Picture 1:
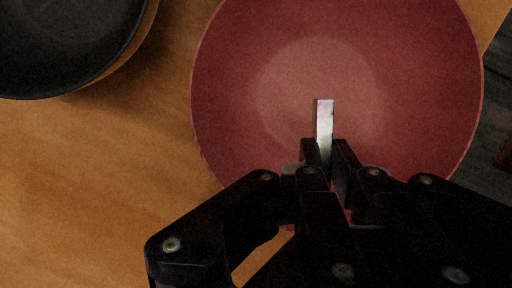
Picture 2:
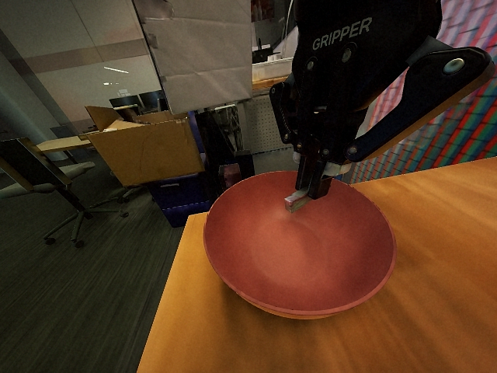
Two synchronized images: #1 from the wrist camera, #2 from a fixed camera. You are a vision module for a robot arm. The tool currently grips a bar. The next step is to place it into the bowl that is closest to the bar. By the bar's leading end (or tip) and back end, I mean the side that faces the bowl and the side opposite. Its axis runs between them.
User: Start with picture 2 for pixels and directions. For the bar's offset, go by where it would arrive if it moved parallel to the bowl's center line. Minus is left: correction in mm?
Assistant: -23 mm
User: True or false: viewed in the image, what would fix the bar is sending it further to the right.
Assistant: False
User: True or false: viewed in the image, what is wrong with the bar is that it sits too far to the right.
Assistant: True
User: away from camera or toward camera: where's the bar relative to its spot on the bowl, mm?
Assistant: away from camera, 14 mm
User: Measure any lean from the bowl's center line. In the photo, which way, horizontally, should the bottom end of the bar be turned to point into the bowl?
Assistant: Left
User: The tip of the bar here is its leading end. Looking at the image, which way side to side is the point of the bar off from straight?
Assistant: Right
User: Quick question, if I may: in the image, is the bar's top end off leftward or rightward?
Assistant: It is off 4° leftward.
